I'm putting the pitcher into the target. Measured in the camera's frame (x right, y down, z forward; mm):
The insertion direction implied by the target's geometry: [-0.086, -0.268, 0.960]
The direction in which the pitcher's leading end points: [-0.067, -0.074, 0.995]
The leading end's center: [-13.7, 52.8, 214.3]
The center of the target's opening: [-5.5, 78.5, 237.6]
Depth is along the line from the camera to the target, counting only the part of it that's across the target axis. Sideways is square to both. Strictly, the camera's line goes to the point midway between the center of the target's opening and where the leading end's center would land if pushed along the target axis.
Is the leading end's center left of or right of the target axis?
Left
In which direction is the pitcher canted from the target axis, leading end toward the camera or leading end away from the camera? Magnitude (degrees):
Away, 11°
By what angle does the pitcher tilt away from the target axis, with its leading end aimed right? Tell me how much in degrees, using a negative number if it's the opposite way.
0
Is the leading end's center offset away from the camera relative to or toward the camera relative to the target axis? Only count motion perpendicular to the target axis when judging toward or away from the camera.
Toward
